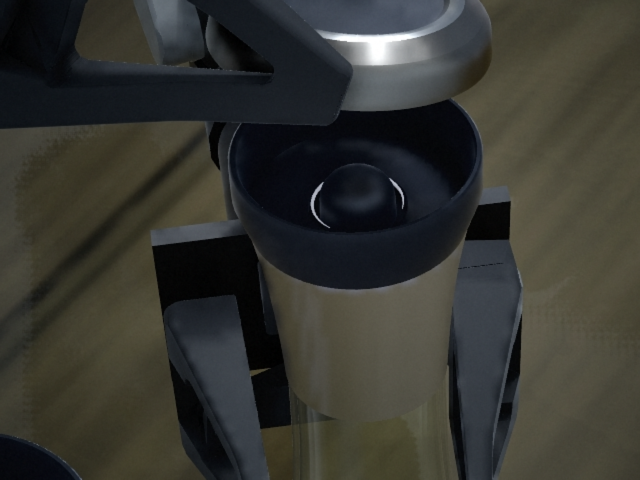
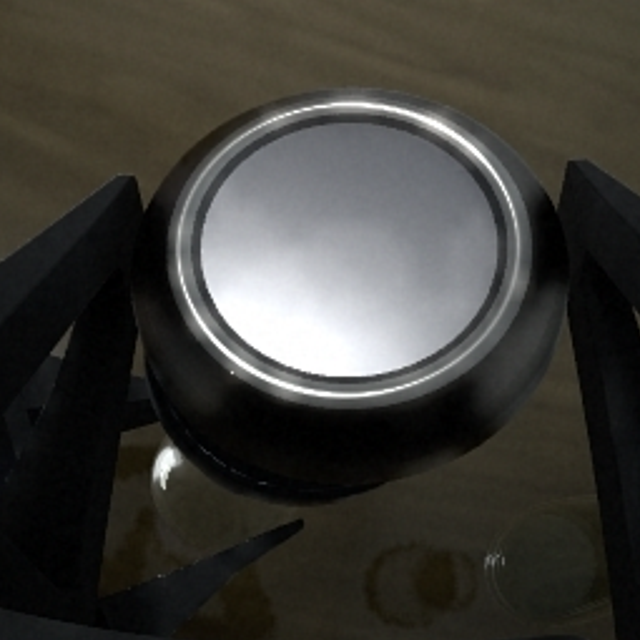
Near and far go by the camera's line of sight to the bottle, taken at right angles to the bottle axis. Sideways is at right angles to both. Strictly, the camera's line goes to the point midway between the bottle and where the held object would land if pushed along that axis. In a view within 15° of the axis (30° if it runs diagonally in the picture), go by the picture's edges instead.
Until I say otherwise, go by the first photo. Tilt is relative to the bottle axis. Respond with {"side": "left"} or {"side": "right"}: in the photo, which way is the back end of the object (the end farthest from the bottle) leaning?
{"side": "right"}

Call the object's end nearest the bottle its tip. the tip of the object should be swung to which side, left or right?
right

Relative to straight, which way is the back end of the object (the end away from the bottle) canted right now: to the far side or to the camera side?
Far side

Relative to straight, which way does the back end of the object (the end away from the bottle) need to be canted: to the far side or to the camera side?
Camera side

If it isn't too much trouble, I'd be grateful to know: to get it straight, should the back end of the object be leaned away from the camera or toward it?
Toward
